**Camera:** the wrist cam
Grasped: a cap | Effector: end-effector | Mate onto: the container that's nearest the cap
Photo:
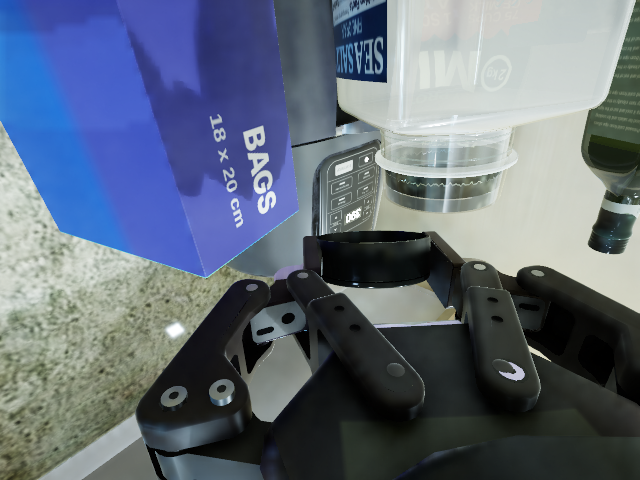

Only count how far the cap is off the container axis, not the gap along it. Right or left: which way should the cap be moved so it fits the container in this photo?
right
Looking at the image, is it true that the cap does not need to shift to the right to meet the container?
No
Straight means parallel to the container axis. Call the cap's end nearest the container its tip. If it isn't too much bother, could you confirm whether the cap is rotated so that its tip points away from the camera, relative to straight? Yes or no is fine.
Yes
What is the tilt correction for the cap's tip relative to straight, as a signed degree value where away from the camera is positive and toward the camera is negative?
-22°
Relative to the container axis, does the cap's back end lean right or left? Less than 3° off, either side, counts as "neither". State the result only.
neither
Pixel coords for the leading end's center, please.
[371, 235]
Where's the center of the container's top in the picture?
[439, 191]
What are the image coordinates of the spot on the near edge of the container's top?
[443, 214]
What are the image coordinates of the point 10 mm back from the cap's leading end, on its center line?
[371, 256]
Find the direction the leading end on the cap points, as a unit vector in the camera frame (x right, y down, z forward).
[-0.03, -0.99, -0.12]
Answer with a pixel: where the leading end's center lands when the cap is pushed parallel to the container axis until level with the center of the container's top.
[370, 194]
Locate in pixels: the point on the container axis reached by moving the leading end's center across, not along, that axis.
[435, 234]
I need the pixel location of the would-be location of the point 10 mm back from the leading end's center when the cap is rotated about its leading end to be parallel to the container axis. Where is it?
[371, 253]
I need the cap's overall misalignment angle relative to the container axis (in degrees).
22°
